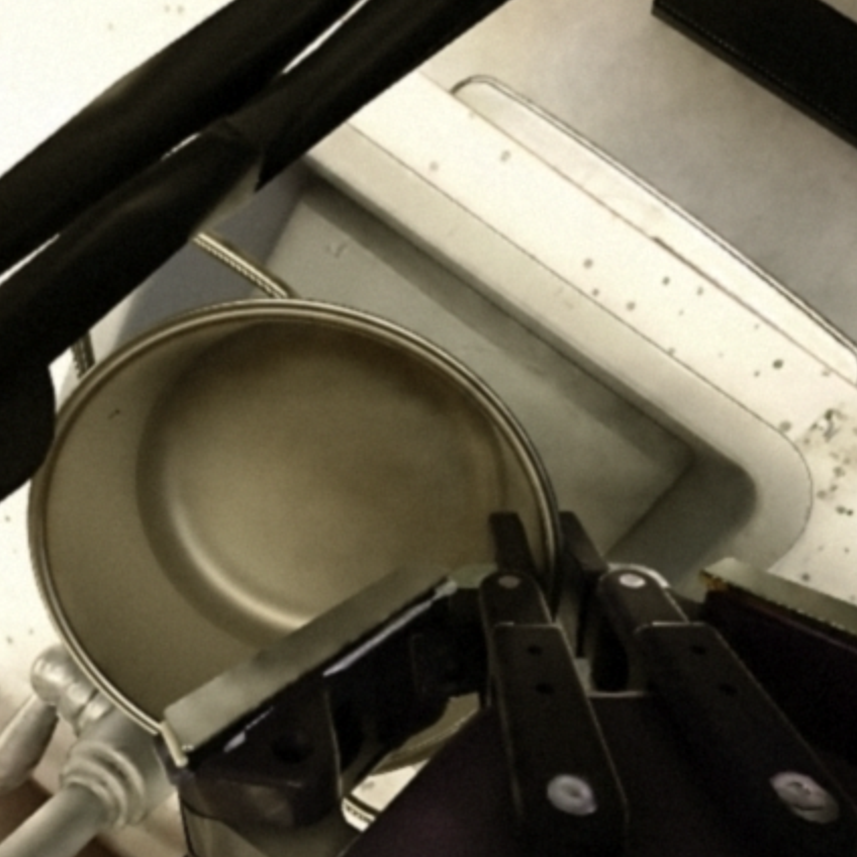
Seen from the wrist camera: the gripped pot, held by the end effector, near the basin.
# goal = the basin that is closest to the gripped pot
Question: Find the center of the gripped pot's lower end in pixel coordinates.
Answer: [328, 490]

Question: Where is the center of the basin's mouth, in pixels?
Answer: [360, 470]

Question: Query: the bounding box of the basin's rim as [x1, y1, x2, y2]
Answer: [64, 87, 783, 788]

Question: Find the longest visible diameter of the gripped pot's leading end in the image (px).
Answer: 313

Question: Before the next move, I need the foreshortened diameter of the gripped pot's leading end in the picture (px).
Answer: 287

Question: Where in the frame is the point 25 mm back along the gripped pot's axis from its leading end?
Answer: [315, 519]

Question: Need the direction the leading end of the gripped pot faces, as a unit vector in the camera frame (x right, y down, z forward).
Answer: [0.06, -0.36, 0.93]

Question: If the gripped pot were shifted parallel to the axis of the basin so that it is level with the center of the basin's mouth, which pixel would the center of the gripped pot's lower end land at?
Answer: [357, 471]

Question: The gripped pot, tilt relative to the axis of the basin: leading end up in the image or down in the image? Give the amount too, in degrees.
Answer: 5° up

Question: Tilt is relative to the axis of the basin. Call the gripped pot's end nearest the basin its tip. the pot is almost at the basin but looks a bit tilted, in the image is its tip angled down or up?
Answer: its tip is angled up.

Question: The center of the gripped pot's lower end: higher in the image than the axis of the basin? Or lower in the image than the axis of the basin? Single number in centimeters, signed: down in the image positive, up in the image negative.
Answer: 0.03
